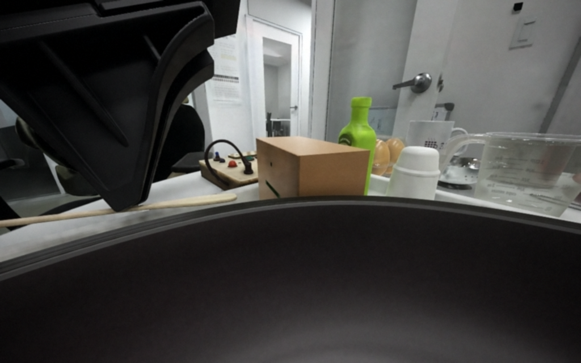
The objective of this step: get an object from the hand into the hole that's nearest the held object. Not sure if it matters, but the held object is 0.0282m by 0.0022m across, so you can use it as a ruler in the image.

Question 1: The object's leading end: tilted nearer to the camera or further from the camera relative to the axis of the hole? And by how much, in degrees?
0°
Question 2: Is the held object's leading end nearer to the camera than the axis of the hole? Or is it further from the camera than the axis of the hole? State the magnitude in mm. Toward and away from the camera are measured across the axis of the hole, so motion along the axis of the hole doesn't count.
Unclear from this view: somewhere between 6 mm nearer and 6 mm further. I'd look again from closer, or from another side.
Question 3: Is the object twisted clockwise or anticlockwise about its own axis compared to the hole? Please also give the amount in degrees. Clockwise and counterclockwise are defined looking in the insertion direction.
13° anticlockwise
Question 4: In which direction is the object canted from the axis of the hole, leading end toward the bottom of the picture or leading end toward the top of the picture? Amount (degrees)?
2° down
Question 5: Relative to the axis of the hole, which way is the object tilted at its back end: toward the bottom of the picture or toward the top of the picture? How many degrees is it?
2° up
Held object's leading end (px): [236, 196]
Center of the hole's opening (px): [271, 188]
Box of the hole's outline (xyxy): [266, 180, 278, 197]
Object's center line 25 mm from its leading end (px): [197, 200]
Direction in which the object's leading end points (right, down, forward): [0.93, -0.09, 0.37]
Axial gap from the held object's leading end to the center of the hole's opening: 26 mm
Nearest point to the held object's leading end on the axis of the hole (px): [236, 193]
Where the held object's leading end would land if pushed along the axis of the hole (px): [270, 191]
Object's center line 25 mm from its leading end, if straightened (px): [197, 201]
